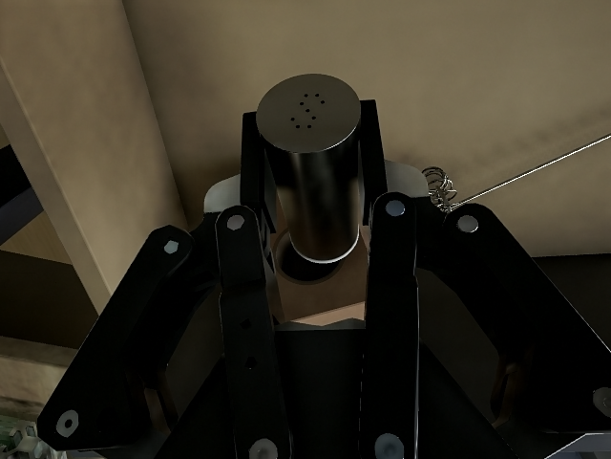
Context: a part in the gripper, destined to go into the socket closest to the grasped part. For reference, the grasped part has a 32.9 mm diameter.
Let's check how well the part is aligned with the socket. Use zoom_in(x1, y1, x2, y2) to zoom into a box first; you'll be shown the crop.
zoom_in(110, 10, 470, 370)
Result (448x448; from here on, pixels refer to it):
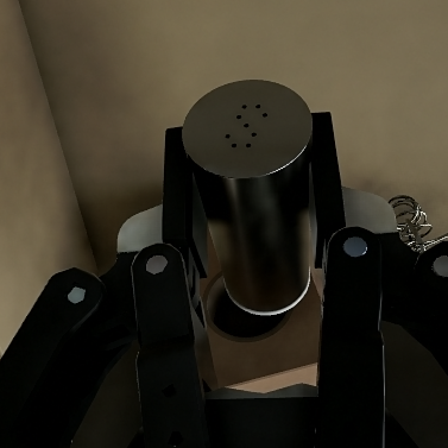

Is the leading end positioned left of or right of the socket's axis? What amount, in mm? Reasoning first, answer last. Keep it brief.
Leading end at (266, 276), socket at (247, 300)
Gap along the axis ≈ 16.2 mm
Pushed straight in, it lands at (270, 297)
Its miss has a component of 22.4 px right
Scale that way ≈ 2.43 px/mm
Offset = 22.4 / 2.43 = 9.2 mm
=> Right, 9.2 mm

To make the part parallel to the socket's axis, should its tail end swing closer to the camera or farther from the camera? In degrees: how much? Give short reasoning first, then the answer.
If it were straight, the part would be seen about 33° from end-on
It's seen about 27° from end-on
Its tail end leans 33 - 27 = 6° closer to the camera, so its leading end points farther from the camera
=> Farther, 6°

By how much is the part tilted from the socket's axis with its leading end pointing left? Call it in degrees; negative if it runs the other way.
0
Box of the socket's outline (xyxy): [207, 265, 289, 337]
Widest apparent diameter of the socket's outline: 83 px
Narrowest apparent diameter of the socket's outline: 71 px
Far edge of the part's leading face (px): (259, 240)
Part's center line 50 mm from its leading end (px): (255, 199)
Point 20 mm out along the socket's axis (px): (241, 273)
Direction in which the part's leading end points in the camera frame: [0.11, 0.46, 0.88]
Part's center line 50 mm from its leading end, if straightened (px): (252, 186)
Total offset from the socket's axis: 9.2 mm
